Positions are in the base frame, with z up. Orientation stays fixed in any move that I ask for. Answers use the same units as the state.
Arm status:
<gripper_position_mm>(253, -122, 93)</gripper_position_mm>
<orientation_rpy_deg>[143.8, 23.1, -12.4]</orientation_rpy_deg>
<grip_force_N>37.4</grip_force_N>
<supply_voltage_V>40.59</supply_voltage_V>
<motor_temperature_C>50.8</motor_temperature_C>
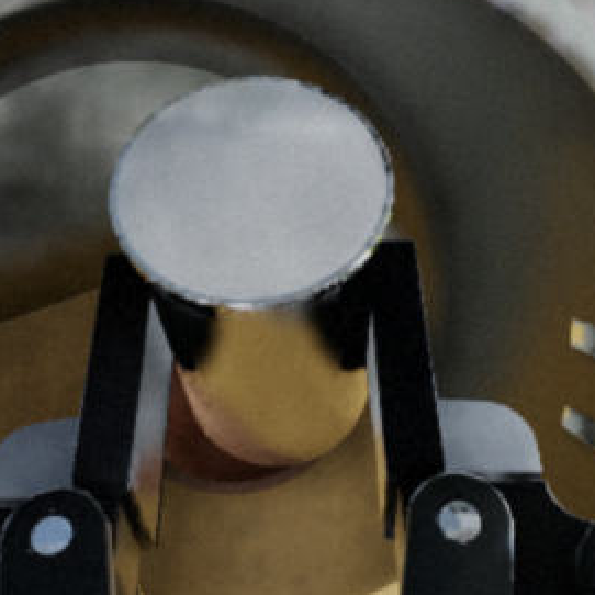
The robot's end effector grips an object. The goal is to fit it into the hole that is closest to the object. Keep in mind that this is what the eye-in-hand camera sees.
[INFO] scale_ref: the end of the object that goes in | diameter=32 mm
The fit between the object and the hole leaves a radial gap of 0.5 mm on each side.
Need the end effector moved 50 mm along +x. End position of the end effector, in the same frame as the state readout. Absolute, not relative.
(303, -122, 93)
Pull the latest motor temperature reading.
50.8 C
